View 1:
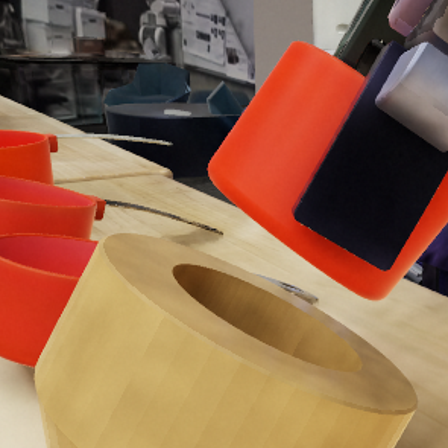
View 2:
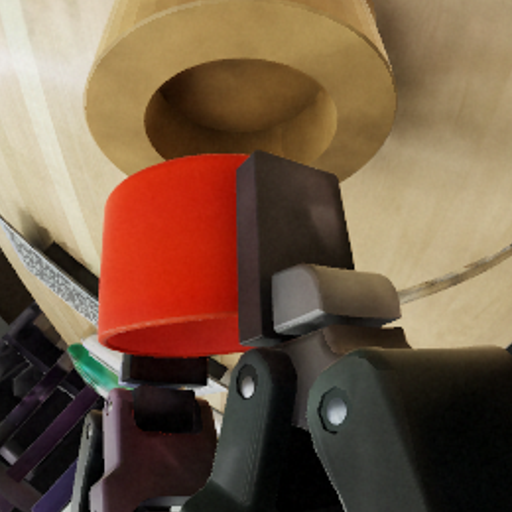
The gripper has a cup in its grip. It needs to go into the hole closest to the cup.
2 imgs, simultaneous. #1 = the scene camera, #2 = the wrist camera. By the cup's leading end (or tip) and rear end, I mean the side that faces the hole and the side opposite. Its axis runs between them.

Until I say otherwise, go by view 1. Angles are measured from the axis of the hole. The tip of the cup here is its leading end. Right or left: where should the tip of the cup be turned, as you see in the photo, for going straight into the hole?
right
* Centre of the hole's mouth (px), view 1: (271, 315)
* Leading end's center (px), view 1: (293, 240)
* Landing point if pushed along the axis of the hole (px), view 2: (209, 140)
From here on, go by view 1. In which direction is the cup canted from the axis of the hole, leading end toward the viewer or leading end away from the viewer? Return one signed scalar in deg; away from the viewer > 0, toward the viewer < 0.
-1.4
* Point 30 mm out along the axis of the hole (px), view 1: (328, 211)
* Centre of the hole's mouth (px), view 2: (240, 130)
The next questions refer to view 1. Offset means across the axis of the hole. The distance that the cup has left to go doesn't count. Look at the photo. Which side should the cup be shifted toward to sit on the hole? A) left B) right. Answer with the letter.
B
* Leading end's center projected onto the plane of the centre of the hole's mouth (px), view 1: (252, 314)
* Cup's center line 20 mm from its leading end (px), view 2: (214, 277)
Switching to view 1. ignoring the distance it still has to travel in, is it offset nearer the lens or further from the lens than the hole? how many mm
nearer the lens, 8.7 mm
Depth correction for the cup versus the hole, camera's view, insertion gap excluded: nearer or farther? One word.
farther
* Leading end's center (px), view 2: (206, 202)
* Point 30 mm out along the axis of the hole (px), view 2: (241, 229)
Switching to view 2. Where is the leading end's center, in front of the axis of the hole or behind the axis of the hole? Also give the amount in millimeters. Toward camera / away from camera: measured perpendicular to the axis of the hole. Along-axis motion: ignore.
4.4 mm behind
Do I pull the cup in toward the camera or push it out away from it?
Pull it in toward the camera, 4.4 mm.
